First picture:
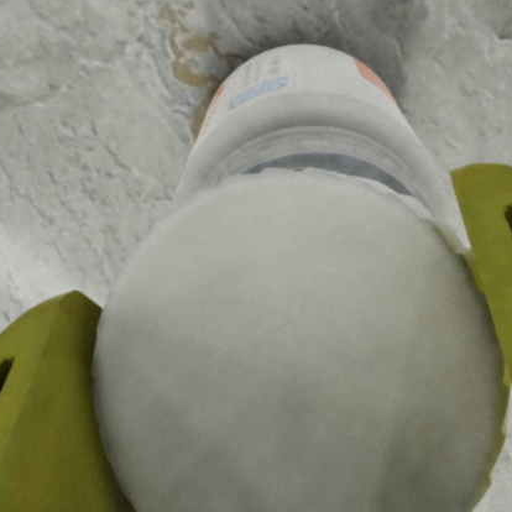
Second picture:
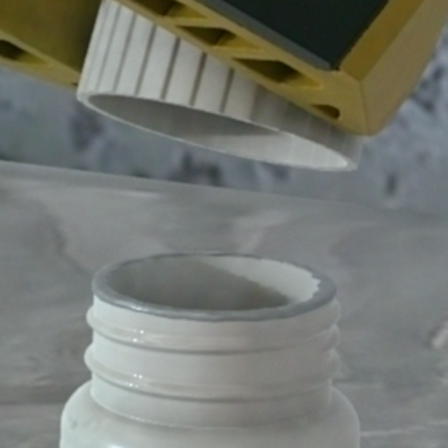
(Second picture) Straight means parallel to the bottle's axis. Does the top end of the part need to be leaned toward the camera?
Yes

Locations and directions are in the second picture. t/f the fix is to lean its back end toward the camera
true

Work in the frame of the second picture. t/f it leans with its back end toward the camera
false

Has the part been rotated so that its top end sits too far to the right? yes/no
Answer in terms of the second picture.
yes

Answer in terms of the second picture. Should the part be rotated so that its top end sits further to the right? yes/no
no

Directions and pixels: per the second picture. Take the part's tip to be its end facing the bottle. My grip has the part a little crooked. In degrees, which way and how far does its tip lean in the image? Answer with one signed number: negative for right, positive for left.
13°
